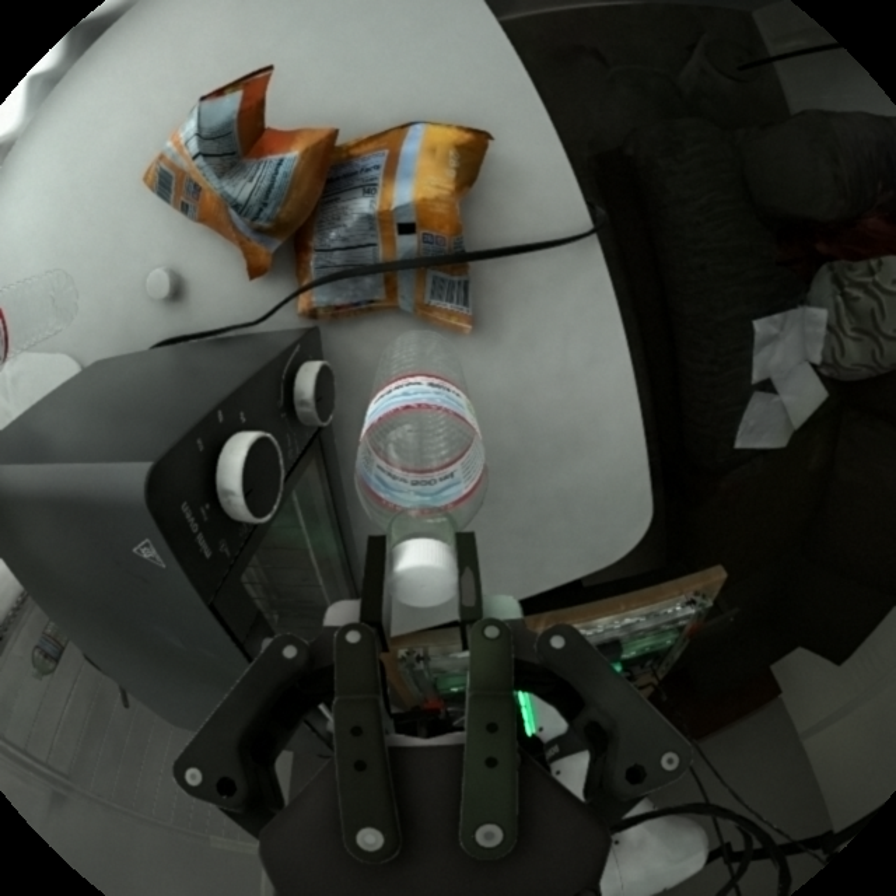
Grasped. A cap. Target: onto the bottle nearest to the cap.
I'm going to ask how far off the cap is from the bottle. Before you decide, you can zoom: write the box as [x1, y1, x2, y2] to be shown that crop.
[370, 490, 510, 630]
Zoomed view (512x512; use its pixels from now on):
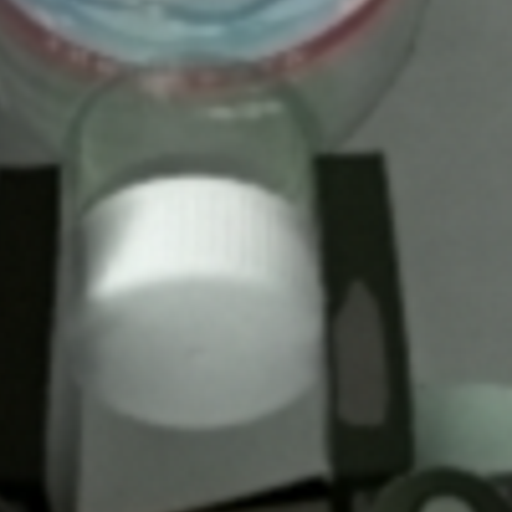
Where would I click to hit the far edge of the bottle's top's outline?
[194, 245]
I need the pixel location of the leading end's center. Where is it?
[195, 270]
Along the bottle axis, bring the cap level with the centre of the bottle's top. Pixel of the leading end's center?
[193, 180]
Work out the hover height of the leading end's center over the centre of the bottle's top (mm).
12.9
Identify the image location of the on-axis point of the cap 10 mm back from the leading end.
[195, 347]
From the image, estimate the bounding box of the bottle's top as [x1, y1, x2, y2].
[62, 59, 324, 244]
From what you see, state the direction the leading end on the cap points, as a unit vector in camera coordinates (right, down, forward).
[-0.05, -0.54, 0.84]
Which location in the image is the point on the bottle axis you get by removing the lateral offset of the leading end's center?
[194, 248]
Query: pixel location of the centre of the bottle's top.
[193, 158]
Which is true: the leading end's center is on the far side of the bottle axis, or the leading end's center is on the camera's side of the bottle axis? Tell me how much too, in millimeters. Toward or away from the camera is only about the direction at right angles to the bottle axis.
3.4 mm to the far side
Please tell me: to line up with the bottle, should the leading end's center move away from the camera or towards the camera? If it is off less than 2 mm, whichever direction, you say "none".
towards
